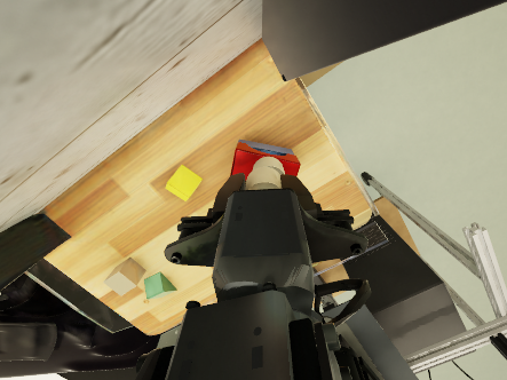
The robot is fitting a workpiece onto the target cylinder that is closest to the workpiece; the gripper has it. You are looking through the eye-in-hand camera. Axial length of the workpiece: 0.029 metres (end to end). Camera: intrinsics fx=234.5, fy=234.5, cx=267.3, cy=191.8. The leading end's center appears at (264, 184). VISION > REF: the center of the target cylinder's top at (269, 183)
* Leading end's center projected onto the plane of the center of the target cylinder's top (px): (264, 180)
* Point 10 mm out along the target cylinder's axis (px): (269, 187)
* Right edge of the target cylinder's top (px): (287, 181)
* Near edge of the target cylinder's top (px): (268, 165)
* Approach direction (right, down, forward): [-0.03, -0.40, 0.92]
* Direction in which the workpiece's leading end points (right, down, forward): [-0.02, -0.43, 0.90]
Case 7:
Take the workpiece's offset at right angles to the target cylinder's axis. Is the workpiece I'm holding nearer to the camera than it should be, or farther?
It's nearer than it should be.
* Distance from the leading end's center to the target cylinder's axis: 4 mm
